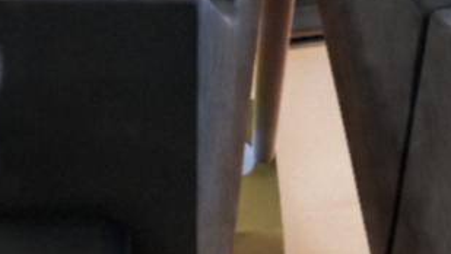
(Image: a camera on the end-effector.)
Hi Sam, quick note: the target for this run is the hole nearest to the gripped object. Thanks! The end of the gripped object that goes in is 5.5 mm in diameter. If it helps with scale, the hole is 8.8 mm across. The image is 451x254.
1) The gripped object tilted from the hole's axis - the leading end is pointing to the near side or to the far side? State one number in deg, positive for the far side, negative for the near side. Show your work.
If it were straight, the gripped object would be seen about 27° from end-on
It's seen about 26° from end-on
Its rear end leans 27 - 26 = 1° to the near side, so its leading end points to the far side
Answer: 1
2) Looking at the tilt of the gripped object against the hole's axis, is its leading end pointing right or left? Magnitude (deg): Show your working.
Leading end at (262, 156)
50 mm back along its center line: (274, 21)
If it were straight, that would be at (252, 15)
The difference has a component of 21.6 px right
At about 5.77 px/mm, that's 21.6 / 5.77 = 3.7 mm
Its rear end leans asin(3.7 / 50) = 4° that way, so its leading end points left
Answer: left, 4°
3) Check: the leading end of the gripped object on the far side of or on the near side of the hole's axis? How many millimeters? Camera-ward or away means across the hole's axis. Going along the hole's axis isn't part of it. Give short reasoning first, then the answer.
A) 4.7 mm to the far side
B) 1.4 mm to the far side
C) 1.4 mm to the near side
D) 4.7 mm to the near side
Leading end at (262, 156), hole at (234, 158)
Gap along the axis ≈ 2.4 mm
Pushed straight in, it lands at (263, 161)
Its miss has a component of 6.2 px to the near side
Scale that way ≈ 4.31 px/mm
Offset = 6.2 / 4.31 = 1.4 mm
Answer: C
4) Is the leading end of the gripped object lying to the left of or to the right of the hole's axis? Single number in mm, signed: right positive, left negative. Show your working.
Leading end at (262, 156), hole at (234, 158)
Gap along the axis ≈ 2.4 mm
Pushed straight in, it lands at (263, 161)
Its miss has a component of 28.3 px right
Scale that way ≈ 4.55 px/mm
Offset = 28.3 / 4.55 = 6.2 mm
Answer: 6.2
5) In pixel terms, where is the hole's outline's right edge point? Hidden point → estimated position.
(254, 156)
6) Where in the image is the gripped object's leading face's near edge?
(263, 166)
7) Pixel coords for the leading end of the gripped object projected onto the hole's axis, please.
(233, 152)
